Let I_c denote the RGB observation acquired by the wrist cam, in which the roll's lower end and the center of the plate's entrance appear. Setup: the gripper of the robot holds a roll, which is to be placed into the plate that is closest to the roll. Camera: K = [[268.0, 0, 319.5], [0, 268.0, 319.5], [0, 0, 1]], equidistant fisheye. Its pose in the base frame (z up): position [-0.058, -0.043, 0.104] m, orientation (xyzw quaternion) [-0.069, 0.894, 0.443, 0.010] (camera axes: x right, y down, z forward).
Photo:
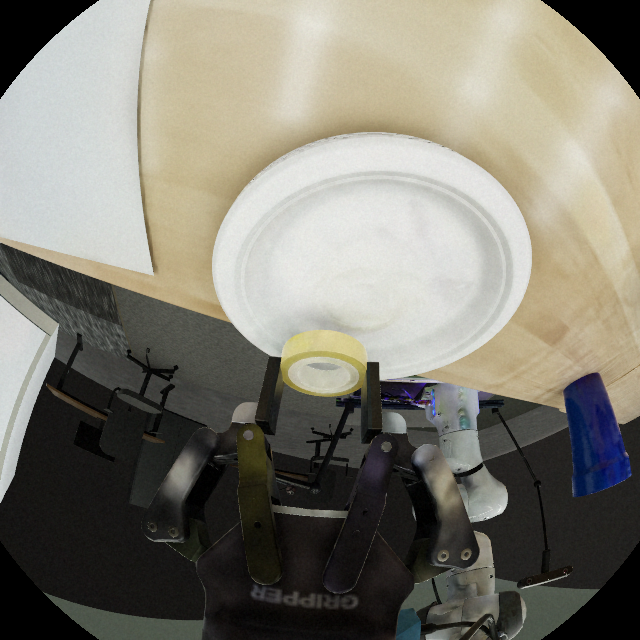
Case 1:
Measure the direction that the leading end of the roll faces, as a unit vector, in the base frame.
[0.00, 0.09, -1.00]

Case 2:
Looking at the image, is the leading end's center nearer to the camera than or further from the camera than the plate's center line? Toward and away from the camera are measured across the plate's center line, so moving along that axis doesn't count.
Further

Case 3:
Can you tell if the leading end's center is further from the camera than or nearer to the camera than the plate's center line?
Further

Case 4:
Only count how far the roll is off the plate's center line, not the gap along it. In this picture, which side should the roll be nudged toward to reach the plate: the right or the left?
It should be nudged toward the right.

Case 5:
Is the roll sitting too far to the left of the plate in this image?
Yes

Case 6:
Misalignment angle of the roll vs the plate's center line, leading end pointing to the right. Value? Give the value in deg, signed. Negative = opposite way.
-1

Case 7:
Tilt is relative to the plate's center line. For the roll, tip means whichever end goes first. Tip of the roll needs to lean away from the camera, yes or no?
No

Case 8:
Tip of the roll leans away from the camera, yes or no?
Yes

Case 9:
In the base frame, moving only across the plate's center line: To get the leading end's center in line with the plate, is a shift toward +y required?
No

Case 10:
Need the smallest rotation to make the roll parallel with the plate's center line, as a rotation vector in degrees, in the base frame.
[-5, 0, 0]

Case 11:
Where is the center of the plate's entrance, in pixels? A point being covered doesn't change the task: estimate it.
[378, 310]

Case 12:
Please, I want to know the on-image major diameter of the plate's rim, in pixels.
275

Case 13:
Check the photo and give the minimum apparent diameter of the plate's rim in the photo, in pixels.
198

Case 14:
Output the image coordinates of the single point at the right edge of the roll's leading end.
[367, 357]

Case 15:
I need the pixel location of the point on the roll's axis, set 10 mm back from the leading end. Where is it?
[323, 372]

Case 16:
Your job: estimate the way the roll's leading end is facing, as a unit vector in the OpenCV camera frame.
[0.07, -0.73, 0.68]

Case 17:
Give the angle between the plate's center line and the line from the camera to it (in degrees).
50

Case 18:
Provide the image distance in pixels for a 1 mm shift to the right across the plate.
2.1

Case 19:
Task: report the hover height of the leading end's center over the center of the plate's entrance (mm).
8.1

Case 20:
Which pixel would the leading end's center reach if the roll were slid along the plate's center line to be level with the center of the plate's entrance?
[325, 344]

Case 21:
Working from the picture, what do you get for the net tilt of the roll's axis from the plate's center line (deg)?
5
